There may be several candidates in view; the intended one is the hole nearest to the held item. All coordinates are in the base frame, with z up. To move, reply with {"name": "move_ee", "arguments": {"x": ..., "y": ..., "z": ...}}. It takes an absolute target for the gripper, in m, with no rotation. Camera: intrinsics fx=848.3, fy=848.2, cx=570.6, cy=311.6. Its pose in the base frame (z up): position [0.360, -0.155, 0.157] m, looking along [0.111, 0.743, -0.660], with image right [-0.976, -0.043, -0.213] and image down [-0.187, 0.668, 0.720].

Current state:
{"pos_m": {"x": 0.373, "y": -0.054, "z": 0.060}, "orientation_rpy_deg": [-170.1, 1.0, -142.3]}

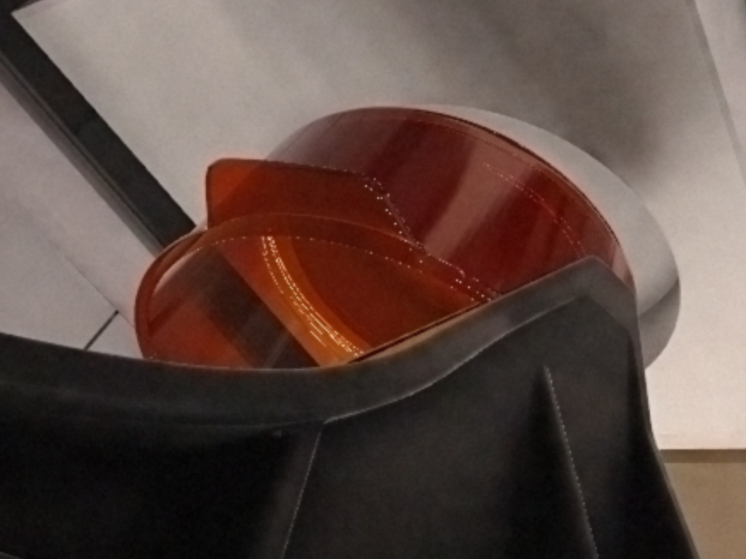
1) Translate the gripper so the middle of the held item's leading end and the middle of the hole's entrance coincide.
{"name": "move_ee", "arguments": {"x": 0.367, "y": -0.052, "z": 0.057}}
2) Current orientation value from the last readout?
[-170.1, 1.0, -142.3]
